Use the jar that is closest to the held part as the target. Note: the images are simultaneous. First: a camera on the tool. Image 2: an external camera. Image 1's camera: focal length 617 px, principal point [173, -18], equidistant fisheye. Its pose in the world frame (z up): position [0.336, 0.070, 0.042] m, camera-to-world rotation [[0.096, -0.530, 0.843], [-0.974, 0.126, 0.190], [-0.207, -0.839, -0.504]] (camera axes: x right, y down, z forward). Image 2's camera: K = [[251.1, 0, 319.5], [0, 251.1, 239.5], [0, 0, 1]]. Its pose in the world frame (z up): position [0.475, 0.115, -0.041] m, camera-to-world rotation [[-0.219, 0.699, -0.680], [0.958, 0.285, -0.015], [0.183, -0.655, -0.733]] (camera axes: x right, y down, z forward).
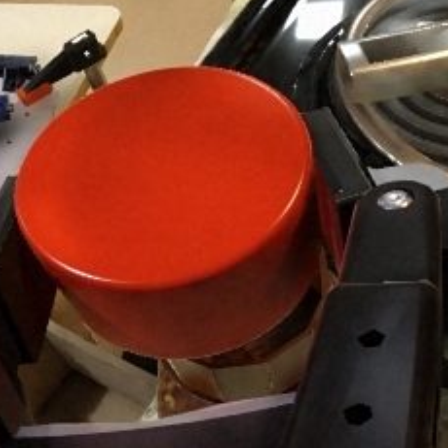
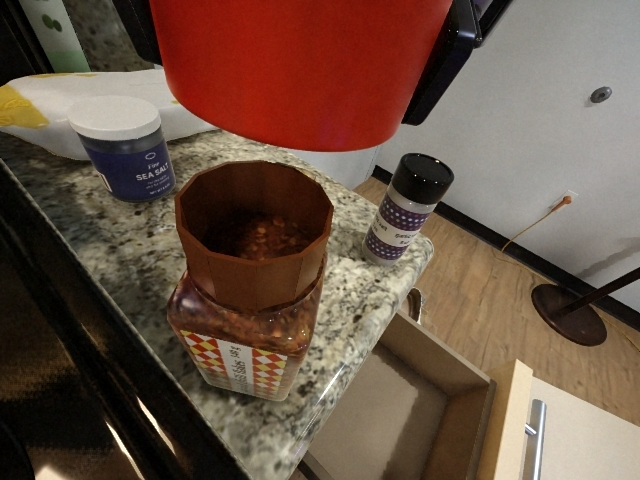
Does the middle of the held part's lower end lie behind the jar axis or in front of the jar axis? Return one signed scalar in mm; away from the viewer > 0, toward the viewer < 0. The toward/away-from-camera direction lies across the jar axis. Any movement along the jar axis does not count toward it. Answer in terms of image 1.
-6.3
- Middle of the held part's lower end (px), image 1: [188, 246]
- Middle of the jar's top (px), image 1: [233, 282]
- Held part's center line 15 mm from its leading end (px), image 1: [173, 205]
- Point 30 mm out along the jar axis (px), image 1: [214, 215]
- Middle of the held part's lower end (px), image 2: [291, 97]
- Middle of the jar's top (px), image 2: [259, 202]
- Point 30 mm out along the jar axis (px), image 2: [260, 103]
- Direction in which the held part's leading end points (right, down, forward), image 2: [-0.20, 0.66, 0.73]
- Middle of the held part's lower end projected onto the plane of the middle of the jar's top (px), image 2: [282, 192]
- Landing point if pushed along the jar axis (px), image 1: [212, 311]

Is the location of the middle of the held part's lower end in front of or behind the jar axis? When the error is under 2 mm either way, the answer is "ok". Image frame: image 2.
Behind

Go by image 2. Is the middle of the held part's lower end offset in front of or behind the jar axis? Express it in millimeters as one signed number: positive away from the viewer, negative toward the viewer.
+6.3
